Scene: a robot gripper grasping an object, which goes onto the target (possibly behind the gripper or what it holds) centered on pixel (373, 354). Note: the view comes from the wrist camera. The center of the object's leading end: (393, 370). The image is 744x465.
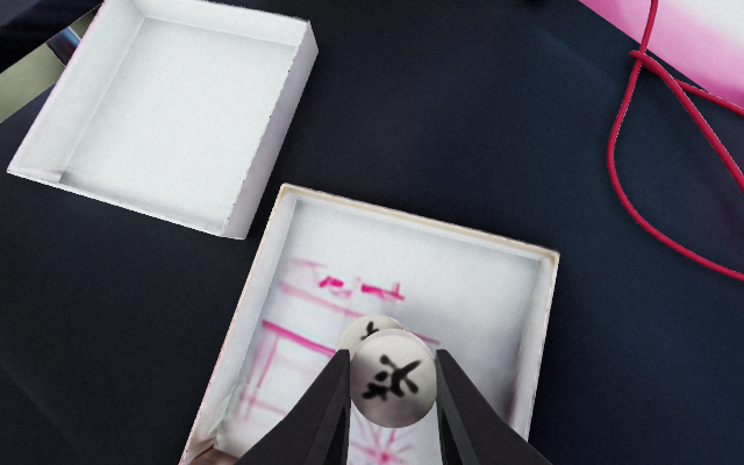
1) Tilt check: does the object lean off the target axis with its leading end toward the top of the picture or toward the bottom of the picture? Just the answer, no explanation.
up
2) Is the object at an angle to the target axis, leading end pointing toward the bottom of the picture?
no
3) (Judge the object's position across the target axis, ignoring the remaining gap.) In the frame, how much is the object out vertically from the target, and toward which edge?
4.3 mm, toward the bottom edge
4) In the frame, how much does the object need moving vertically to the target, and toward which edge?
4.3 mm, toward the top edge
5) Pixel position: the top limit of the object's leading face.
(392, 327)
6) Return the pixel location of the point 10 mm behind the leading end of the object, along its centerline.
(393, 381)
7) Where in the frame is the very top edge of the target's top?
(373, 314)
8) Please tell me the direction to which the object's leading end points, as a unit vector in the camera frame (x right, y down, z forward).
[0.06, 0.08, 0.99]
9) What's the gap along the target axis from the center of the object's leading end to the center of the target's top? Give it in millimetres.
Hard to tell from nearly end-on: roughly 0 to 9 mm. A look from the side would settle it.
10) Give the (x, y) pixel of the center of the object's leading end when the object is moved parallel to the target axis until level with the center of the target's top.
(393, 368)
